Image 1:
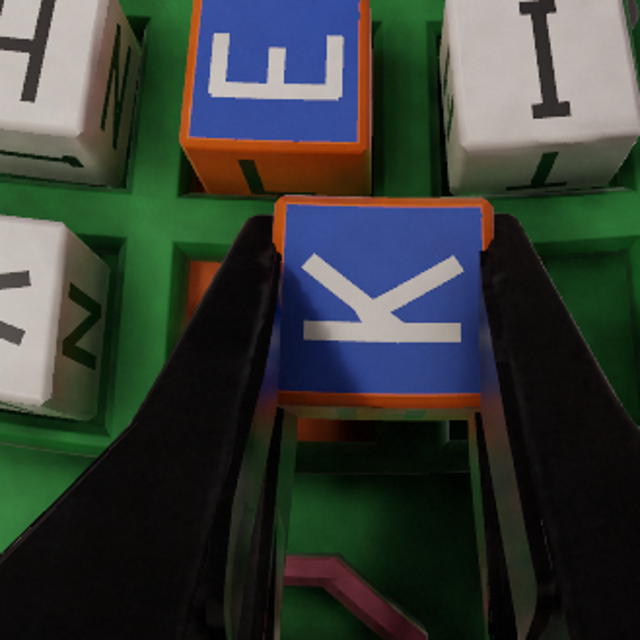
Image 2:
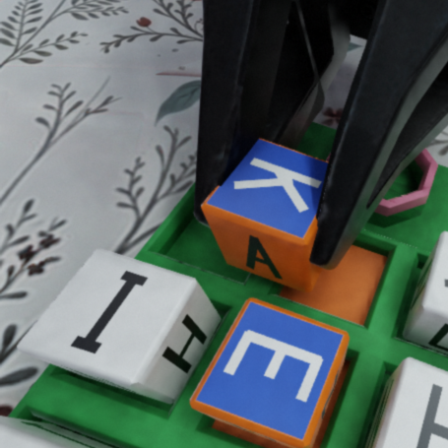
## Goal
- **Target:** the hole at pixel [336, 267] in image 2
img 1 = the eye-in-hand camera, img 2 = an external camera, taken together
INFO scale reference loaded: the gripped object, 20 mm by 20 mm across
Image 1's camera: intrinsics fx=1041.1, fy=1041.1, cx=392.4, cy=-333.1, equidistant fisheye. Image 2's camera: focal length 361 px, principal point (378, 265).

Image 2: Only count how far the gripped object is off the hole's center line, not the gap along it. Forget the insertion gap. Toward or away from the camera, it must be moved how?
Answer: Toward the camera
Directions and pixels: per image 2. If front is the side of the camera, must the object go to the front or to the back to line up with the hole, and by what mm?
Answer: To the front, 4 mm.
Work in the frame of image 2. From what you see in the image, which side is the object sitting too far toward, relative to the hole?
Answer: The left
